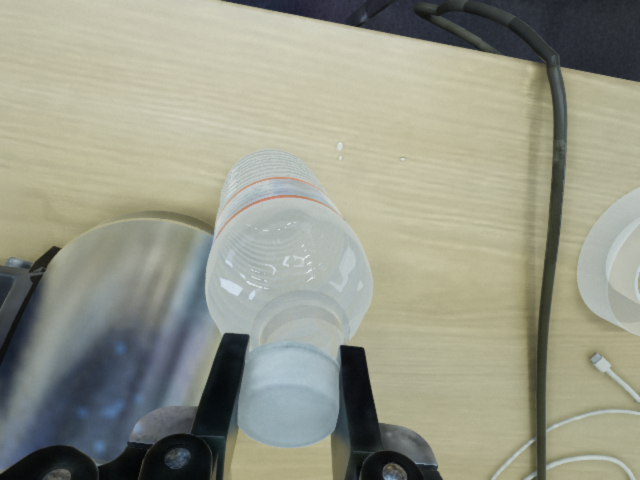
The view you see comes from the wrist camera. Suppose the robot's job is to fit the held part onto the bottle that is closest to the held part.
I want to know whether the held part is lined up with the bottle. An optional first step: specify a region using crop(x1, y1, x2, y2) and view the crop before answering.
crop(160, 270, 370, 480)
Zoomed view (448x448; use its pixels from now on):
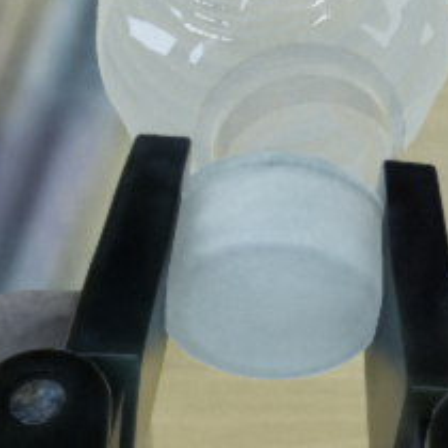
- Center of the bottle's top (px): [310, 186]
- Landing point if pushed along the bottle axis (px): [272, 201]
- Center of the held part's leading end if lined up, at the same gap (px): [317, 217]
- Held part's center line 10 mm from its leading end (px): [271, 301]
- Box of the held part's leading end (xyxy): [162, 150, 390, 305]
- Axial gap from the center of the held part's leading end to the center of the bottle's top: 6 mm
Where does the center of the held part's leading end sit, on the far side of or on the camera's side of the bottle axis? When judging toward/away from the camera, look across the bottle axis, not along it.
Far side
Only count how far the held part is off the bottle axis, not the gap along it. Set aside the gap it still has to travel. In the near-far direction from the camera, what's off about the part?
It's too far from the camera.
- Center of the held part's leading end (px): [276, 232]
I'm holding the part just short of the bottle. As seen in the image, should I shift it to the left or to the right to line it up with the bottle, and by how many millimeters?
To the right, 5 mm
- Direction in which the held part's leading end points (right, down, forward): [0.00, -0.53, 0.85]
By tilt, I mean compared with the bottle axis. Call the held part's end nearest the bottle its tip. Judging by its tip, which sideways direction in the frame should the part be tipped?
Left
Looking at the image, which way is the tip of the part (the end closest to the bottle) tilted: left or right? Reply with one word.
right
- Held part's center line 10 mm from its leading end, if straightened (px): [284, 287]
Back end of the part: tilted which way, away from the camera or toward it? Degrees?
Away from the camera, 11°
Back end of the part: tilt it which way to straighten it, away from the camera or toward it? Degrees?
Toward the camera, 11°
